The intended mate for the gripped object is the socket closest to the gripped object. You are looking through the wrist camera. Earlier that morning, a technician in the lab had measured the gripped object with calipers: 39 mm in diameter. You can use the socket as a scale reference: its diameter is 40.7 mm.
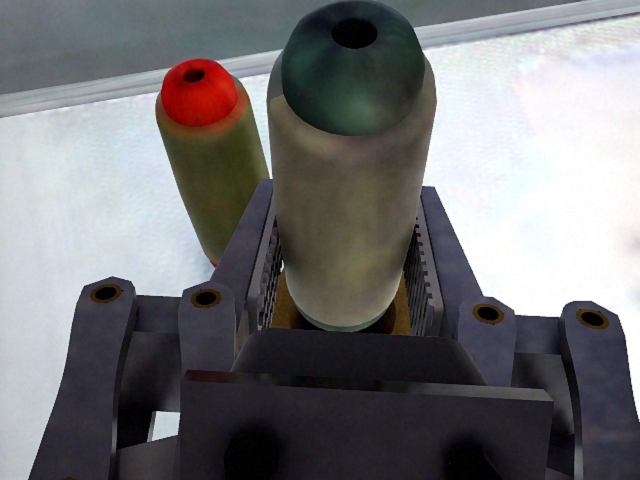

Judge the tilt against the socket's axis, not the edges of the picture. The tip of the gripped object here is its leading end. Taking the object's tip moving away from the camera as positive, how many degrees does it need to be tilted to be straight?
-5°
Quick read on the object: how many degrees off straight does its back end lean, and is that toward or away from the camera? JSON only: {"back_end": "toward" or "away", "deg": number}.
{"back_end": "toward", "deg": 5}
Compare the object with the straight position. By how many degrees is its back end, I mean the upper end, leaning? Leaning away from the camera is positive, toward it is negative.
-5°
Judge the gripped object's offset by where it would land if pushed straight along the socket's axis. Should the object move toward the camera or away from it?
toward
